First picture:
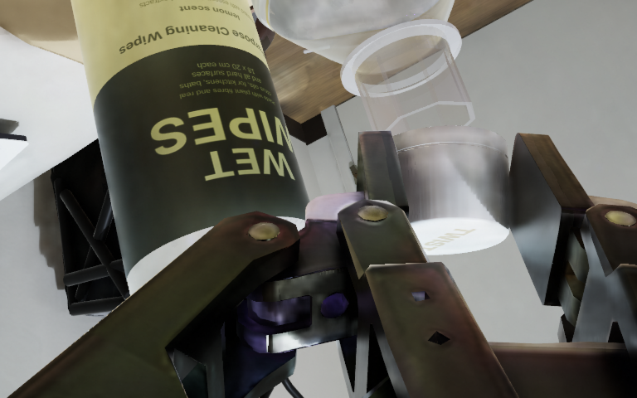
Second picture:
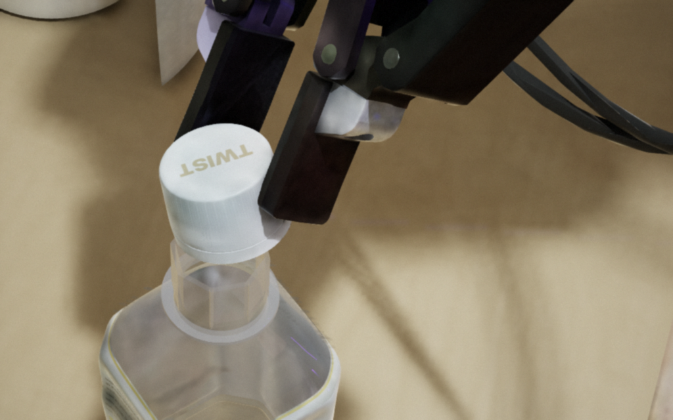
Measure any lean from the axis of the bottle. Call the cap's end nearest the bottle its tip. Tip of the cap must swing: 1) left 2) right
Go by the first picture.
1
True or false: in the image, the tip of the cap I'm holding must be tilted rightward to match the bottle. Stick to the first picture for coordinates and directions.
False
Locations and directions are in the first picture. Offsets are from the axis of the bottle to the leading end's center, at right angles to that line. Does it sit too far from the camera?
No.
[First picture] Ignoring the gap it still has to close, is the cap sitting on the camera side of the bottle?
Yes
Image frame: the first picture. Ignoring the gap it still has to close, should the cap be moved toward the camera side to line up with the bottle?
No
